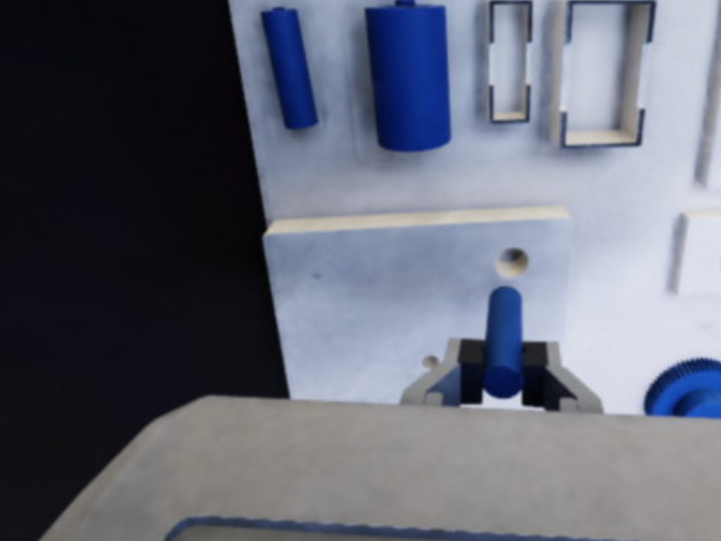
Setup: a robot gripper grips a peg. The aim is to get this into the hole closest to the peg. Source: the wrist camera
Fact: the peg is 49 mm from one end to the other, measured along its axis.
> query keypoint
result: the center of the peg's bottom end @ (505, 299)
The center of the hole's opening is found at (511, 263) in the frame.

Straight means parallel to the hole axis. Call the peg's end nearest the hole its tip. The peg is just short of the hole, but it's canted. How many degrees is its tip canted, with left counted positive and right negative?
-10°

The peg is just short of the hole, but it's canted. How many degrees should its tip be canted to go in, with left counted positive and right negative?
+10°

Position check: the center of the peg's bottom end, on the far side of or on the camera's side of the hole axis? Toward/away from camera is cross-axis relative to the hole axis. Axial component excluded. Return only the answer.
Far side

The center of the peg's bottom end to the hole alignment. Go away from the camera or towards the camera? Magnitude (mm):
Towards, 4.1 mm
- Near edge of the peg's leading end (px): (501, 285)
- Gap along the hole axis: 21.6 mm
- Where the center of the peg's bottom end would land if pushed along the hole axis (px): (499, 273)
